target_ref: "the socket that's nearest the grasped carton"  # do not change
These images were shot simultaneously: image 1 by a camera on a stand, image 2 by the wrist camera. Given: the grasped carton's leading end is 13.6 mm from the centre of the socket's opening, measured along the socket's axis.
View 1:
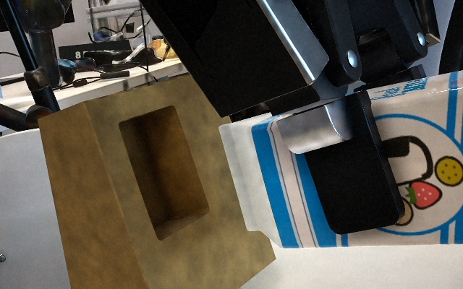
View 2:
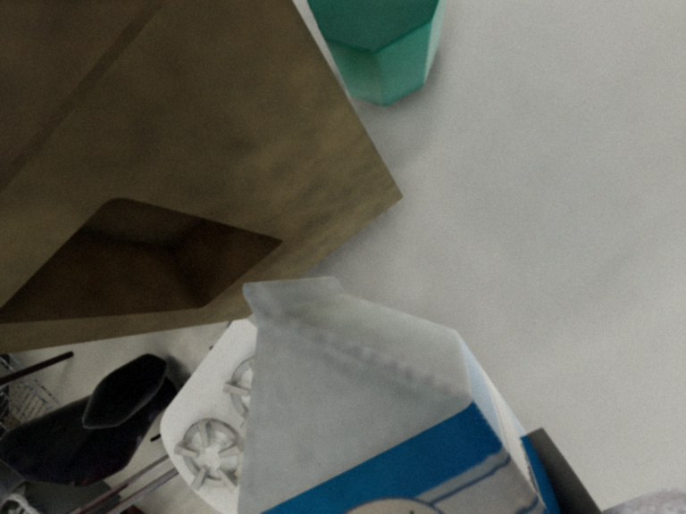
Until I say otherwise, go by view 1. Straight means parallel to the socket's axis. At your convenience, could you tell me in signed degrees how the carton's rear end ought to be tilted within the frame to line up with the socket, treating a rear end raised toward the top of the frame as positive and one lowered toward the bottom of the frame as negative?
+4.2°

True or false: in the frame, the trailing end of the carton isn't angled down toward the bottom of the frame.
False

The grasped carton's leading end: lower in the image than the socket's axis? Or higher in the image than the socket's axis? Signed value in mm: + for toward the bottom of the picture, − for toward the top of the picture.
8.7

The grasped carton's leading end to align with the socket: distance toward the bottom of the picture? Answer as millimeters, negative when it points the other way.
-8.7

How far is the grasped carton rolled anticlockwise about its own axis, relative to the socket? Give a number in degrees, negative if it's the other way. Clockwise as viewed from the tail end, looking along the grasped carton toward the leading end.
0.6

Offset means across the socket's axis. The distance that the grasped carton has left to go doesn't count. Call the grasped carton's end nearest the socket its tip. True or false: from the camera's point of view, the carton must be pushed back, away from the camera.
False

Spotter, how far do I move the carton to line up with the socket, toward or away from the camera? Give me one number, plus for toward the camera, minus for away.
+18.9 mm

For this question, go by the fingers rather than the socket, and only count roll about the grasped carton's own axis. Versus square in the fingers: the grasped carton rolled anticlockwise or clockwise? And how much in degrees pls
1.5° anticlockwise

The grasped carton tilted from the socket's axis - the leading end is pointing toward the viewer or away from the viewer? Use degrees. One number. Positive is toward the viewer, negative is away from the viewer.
-1.4

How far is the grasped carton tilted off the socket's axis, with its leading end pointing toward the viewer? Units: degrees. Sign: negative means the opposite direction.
-1.4
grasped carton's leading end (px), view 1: (232, 179)
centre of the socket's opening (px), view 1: (166, 170)
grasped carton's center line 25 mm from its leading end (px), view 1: (288, 172)
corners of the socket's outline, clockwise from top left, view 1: (116, 122), (174, 104), (210, 212), (157, 242)
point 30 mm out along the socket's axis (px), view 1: (230, 153)
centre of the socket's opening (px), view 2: (174, 272)
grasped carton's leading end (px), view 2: (299, 279)
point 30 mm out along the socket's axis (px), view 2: (242, 411)
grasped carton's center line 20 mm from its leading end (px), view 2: (350, 363)
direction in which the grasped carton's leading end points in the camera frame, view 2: [-0.53, -0.83, 0.19]
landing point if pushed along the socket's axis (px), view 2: (269, 228)
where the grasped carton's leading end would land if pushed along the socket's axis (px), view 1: (205, 185)
